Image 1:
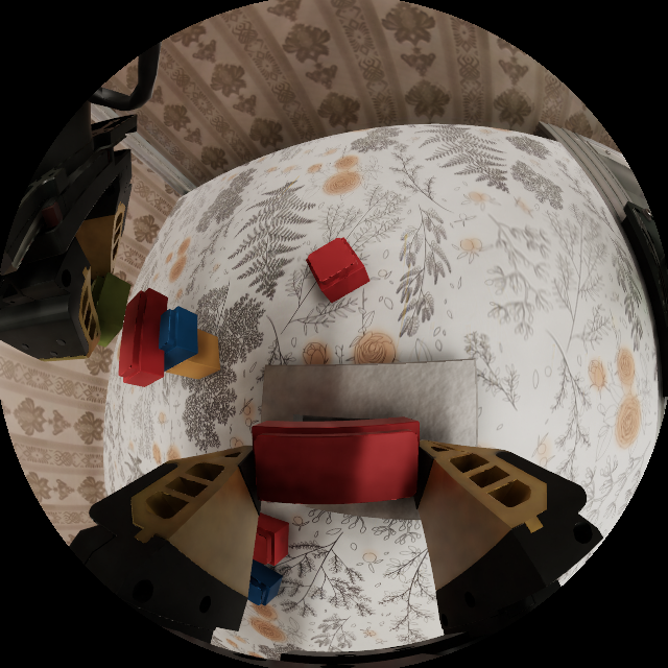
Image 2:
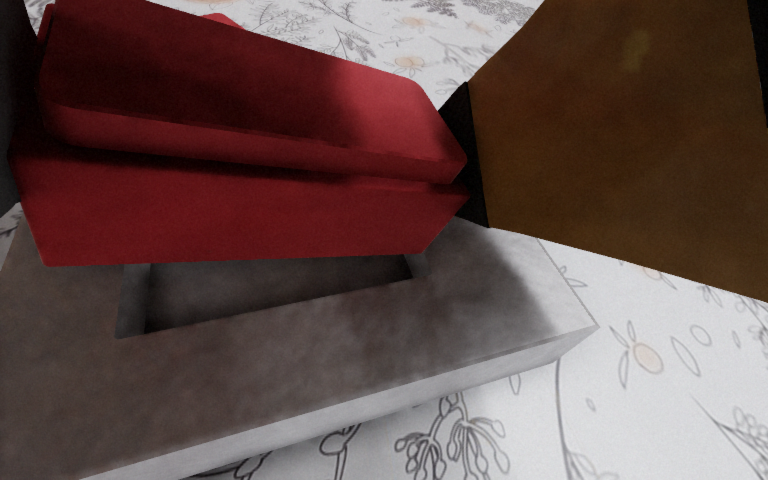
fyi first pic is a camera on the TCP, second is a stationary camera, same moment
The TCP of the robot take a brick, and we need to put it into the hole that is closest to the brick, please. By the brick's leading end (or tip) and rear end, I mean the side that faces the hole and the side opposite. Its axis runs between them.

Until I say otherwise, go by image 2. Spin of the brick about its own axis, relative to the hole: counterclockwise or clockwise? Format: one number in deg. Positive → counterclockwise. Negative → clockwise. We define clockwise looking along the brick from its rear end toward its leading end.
4
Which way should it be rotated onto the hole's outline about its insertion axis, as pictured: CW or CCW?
CW
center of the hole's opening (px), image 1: (348, 449)
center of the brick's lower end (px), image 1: (336, 454)
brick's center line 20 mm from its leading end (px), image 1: (336, 468)
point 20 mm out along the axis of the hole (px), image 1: (335, 457)
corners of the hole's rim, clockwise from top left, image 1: (293, 414), (413, 419), (410, 483), (290, 470)
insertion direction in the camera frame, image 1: [0.33, 0.29, 0.90]
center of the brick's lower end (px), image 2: (268, 193)
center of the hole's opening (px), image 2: (281, 242)
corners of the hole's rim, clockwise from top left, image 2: (132, 211), (390, 179), (433, 274), (113, 340)
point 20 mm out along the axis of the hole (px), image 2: (270, 179)
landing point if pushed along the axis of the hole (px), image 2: (277, 243)
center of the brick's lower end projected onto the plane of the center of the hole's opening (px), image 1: (346, 449)
